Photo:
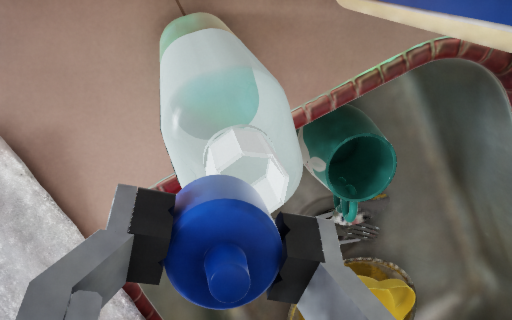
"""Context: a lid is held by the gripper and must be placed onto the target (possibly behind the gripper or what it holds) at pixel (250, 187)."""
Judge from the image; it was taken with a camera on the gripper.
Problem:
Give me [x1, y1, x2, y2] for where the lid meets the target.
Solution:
[110, 60, 370, 320]
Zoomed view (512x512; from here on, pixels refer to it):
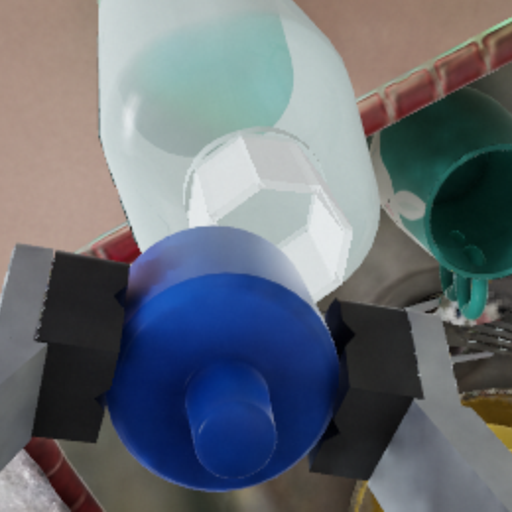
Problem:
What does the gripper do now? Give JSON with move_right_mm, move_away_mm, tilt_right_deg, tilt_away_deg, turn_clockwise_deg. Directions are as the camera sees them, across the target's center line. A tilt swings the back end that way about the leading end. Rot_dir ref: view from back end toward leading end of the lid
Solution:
{"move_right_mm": 12.2, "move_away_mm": -4.8, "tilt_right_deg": 0, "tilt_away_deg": 9, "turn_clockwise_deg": 0}
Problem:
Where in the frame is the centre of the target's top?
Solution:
(277, 251)
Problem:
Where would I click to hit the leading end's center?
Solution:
(211, 319)
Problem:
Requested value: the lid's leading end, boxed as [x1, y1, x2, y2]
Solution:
[111, 223, 309, 411]
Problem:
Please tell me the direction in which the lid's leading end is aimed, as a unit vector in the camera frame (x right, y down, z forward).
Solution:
[-0.14, -0.23, 0.96]
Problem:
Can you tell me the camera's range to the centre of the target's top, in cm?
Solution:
14.8 cm
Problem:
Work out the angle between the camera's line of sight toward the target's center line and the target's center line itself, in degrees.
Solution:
27°
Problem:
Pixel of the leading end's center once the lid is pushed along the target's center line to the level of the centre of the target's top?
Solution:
(207, 302)
